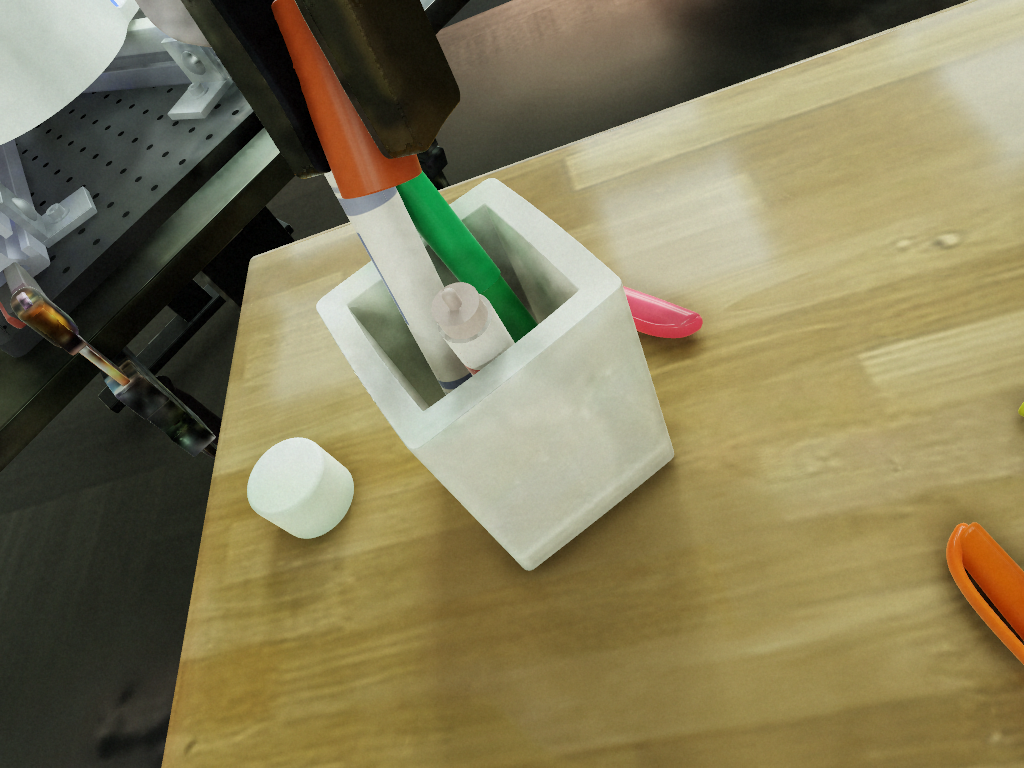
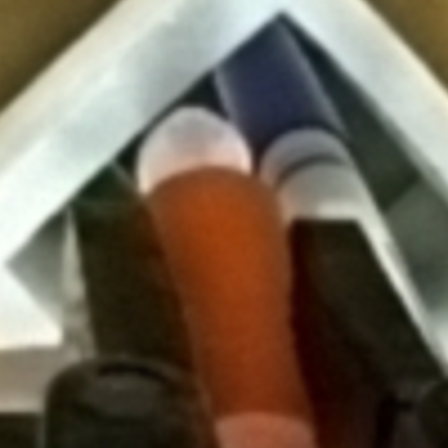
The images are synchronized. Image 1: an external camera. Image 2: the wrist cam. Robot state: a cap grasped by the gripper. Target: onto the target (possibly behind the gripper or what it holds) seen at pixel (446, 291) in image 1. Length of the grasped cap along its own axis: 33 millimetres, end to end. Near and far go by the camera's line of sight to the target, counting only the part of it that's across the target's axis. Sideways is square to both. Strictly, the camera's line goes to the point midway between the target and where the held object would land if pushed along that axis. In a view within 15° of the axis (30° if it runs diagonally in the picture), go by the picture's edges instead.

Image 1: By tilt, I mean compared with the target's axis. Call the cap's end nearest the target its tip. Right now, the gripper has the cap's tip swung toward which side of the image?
Left
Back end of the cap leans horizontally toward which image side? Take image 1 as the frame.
Right
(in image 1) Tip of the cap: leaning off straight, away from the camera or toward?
Toward
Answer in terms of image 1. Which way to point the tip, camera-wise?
Away from the camera.
